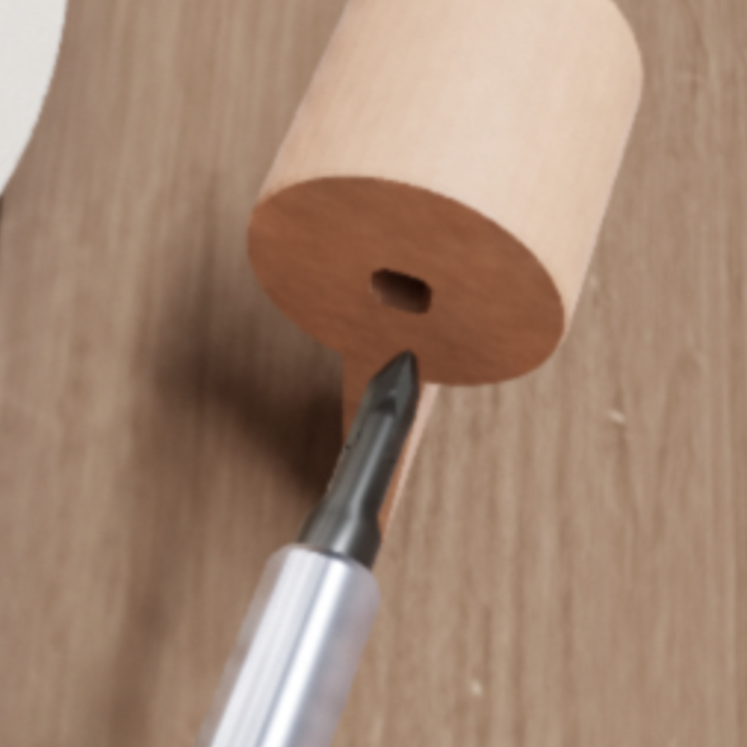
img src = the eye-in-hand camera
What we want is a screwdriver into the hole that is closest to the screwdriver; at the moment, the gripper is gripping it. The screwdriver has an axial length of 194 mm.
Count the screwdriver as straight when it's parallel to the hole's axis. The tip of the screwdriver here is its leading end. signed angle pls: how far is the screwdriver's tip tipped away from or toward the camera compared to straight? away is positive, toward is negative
+2°
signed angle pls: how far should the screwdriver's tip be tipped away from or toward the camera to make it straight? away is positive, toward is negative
-2°
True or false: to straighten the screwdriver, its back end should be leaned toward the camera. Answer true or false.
false
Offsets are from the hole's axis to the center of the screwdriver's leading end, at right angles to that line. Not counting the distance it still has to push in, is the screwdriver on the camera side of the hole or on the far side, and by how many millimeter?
On the camera side, 3.1 mm.
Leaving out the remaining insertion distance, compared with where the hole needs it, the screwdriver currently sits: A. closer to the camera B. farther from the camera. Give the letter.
A
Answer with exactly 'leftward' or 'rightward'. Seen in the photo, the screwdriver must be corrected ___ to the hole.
leftward
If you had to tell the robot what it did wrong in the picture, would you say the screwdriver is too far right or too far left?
I'd say it's too far right.
